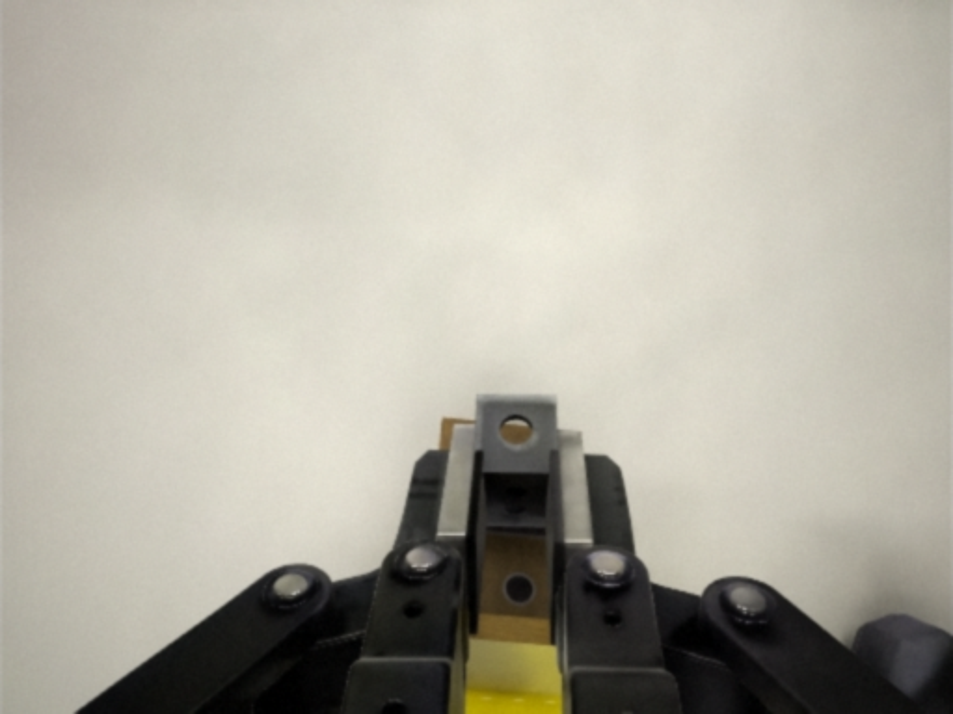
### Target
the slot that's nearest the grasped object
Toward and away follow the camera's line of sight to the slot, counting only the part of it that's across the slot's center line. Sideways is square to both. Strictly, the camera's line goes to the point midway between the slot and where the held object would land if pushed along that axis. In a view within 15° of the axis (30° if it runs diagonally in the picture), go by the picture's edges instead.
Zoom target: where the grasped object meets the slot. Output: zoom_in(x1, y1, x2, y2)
zoom_in(420, 400, 620, 600)
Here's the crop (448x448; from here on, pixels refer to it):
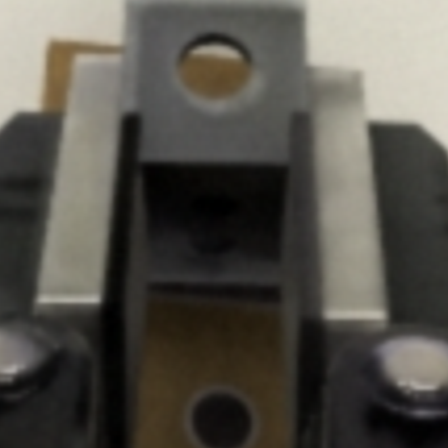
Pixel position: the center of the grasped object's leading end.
(213, 268)
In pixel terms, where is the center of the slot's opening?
(226, 271)
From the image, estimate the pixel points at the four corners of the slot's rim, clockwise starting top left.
(134, 235), (318, 253), (318, 308), (131, 290)
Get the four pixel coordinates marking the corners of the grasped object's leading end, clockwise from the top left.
(131, 251), (296, 254), (296, 285), (130, 282)
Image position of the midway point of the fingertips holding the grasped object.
(214, 141)
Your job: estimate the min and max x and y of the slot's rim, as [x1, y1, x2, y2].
[131, 235, 318, 308]
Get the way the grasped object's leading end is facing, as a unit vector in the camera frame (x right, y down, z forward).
[0.04, 0.55, 0.83]
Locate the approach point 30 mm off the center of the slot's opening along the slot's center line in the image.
(283, 138)
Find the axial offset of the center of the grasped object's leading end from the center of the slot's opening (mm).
2.5 mm
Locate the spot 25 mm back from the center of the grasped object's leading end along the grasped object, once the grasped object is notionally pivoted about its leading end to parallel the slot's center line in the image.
(259, 157)
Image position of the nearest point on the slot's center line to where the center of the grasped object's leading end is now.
(230, 262)
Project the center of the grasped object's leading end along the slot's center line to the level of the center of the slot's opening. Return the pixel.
(209, 277)
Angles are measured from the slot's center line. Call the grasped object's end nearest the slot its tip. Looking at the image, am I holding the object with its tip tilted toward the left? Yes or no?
No
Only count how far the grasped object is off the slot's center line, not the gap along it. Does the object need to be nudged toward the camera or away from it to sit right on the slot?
Away from it
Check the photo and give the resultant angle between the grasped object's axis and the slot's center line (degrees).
9°
